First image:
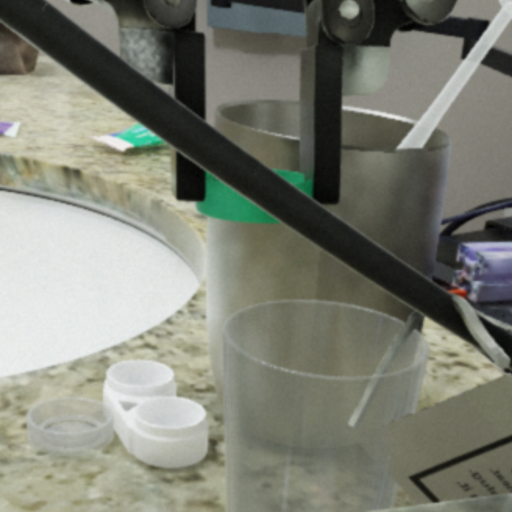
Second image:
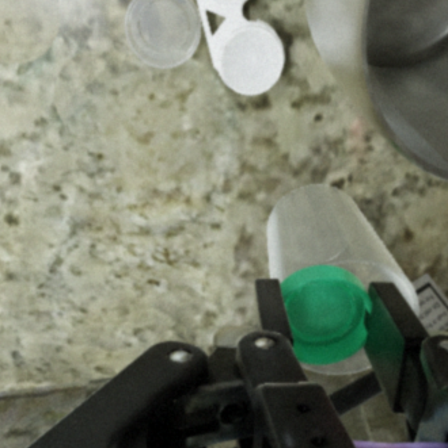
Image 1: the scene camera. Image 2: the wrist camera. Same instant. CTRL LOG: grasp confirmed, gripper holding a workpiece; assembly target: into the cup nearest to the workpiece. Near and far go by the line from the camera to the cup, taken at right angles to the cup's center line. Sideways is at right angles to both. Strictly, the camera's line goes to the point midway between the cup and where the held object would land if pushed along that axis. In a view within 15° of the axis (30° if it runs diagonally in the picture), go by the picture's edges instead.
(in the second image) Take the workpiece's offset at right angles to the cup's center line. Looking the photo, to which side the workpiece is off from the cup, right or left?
Left

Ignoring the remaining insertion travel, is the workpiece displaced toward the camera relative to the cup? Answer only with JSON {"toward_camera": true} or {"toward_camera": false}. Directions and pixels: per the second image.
{"toward_camera": true}

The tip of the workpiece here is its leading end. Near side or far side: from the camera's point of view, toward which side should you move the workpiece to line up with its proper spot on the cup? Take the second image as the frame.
Far side

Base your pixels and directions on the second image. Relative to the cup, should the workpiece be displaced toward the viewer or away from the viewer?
Away from the viewer

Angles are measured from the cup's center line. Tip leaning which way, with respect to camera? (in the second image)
Away from the camera.

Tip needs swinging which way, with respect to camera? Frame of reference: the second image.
Toward the camera.
